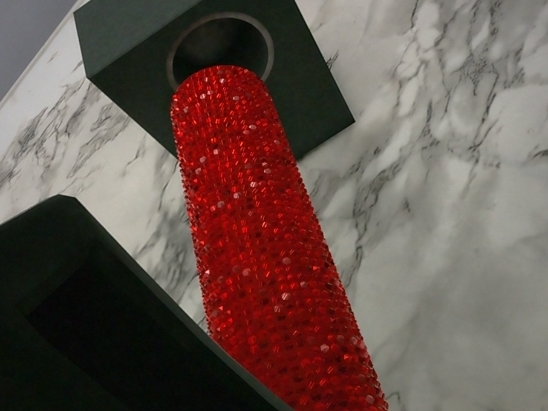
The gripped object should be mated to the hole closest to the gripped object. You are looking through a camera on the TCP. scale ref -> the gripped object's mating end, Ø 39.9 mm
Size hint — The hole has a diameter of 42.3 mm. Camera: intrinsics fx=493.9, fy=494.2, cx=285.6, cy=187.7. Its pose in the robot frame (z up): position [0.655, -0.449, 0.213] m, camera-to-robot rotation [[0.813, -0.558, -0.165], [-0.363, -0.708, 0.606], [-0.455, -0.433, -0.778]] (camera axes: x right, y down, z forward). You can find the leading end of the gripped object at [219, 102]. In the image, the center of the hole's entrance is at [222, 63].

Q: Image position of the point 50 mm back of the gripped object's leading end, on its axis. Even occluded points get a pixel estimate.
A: [246, 199]

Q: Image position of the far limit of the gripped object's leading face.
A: [235, 133]

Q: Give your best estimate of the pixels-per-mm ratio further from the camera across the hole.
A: 1.9

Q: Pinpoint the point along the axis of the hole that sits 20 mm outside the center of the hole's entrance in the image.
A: [236, 91]

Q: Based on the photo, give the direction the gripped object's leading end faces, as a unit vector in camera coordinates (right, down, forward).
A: [-0.26, -0.75, 0.61]

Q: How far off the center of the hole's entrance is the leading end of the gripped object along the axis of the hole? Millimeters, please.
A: 23.6 mm

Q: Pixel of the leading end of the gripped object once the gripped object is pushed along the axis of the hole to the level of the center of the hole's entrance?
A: [204, 69]

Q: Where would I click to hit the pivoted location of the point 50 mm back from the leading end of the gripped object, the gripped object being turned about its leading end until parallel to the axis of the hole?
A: [261, 193]

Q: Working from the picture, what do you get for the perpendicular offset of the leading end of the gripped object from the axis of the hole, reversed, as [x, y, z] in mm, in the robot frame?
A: [7.3, 0.0, -3.1]

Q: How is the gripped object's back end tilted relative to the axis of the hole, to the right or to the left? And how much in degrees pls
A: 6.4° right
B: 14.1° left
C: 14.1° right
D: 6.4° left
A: D

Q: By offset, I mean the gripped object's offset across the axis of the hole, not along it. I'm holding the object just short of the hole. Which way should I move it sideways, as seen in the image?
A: Right.

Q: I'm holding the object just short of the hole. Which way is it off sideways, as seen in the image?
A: Left.

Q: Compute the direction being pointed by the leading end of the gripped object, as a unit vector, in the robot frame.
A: [0.11, 0.99, -0.03]

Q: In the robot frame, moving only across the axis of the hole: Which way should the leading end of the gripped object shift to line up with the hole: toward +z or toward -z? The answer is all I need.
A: -z

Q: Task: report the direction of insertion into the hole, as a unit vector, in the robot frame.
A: [0.00, 1.00, 0.00]
